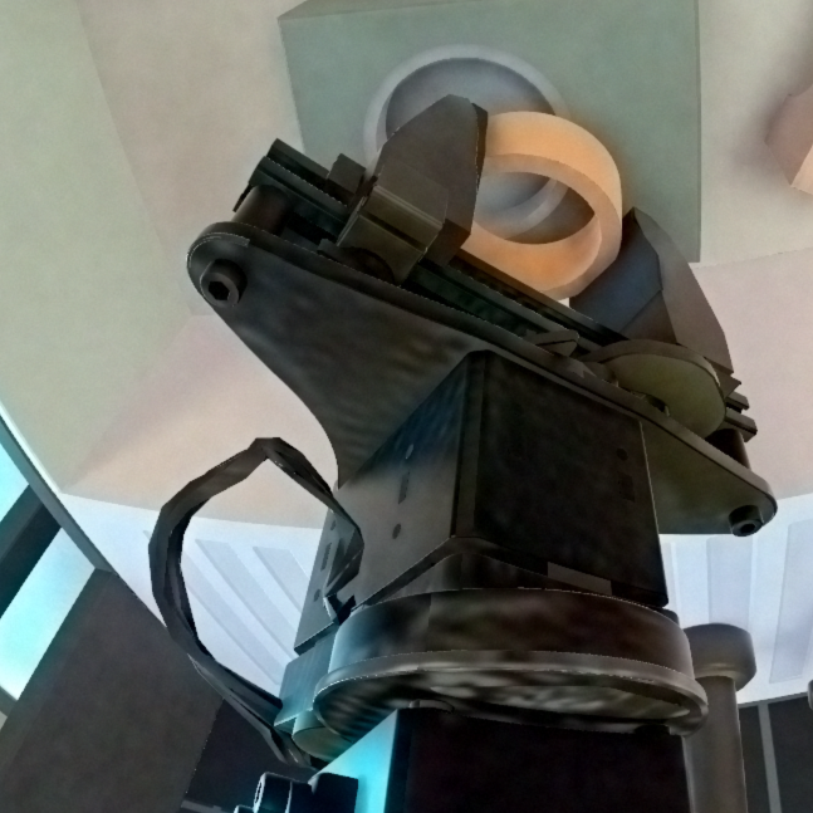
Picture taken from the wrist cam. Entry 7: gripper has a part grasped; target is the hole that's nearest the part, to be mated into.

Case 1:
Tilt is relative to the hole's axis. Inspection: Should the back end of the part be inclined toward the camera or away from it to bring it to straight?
The back end should be inclined 11° toward the camera.
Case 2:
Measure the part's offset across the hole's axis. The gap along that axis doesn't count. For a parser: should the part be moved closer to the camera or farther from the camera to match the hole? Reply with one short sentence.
It should be moved closer to the camera.
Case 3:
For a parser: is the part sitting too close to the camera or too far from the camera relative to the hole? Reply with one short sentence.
It is too far from the camera.
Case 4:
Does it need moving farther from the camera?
No.
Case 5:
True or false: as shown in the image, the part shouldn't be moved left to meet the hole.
False
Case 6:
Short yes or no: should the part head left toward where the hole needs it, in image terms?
Yes
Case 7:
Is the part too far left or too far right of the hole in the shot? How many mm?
Right, 16 mm
